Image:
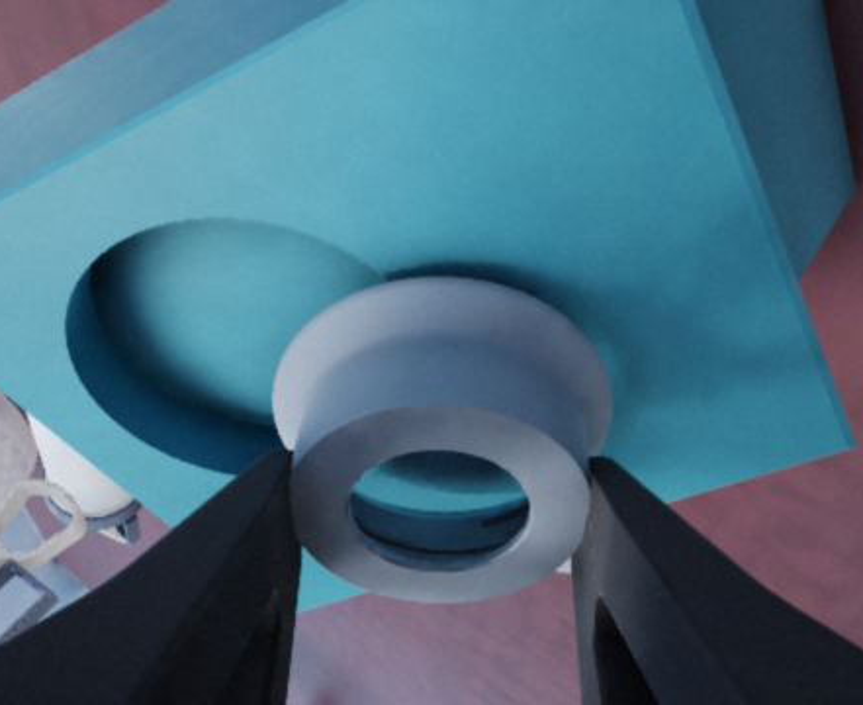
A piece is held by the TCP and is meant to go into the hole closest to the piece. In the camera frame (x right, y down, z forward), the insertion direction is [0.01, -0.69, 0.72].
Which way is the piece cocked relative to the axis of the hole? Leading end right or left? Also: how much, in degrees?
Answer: Right, 1°
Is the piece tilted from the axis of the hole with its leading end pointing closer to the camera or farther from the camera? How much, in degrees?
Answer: Farther, 3°
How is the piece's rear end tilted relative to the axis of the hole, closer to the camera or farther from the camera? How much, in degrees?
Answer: Closer, 3°
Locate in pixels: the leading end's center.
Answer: (442, 410)
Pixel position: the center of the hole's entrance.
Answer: (251, 365)
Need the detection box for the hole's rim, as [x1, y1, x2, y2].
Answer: [65, 218, 430, 478]
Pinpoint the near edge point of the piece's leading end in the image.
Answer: (473, 276)
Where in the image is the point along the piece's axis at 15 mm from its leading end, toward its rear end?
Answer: (439, 514)
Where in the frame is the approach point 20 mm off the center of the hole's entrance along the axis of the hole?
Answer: (216, 508)
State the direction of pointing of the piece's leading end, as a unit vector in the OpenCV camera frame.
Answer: [0.01, -0.65, 0.76]
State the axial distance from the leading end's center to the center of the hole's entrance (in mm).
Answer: 3 mm
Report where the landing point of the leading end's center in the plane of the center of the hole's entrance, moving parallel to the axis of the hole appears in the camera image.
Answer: (443, 390)
